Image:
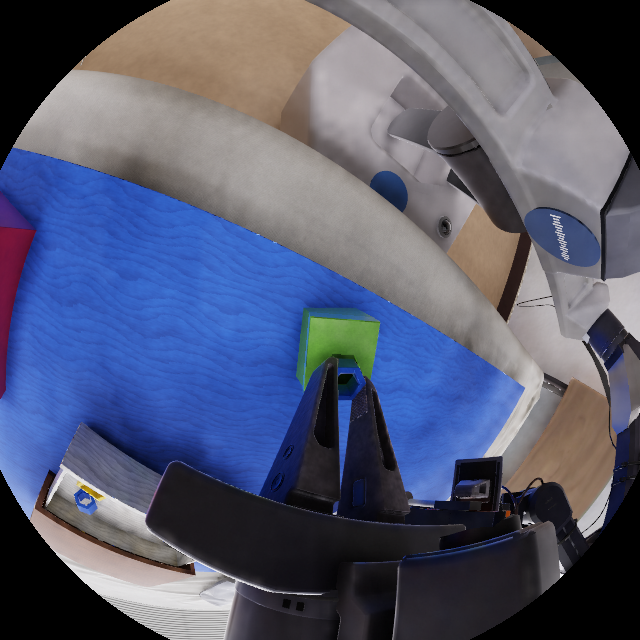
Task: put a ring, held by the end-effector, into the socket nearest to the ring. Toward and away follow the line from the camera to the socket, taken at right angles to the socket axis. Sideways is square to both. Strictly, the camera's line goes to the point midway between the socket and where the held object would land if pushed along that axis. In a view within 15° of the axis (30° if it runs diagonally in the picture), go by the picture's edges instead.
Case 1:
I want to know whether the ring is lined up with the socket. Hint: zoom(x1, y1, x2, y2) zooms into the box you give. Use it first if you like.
zoom(300, 320, 400, 420)
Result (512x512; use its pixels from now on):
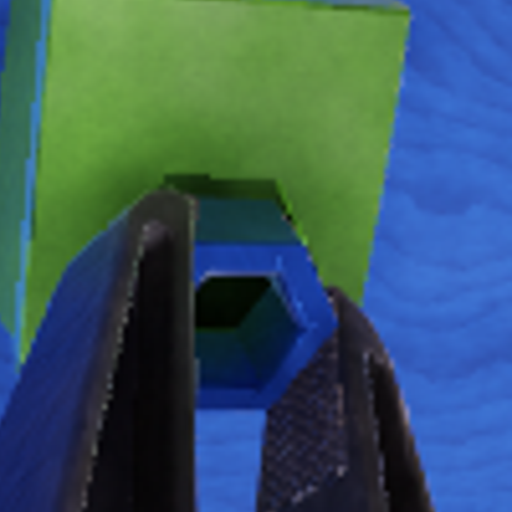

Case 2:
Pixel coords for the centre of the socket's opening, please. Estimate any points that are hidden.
(211, 268)

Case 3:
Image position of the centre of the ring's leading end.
(209, 279)

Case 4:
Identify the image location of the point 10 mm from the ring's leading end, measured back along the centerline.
(231, 322)

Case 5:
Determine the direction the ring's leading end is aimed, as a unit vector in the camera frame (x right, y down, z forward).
[-0.15, -0.24, 0.96]

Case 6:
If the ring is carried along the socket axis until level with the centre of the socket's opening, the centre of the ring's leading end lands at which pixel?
(206, 271)

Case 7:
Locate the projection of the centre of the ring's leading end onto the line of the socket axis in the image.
(215, 276)
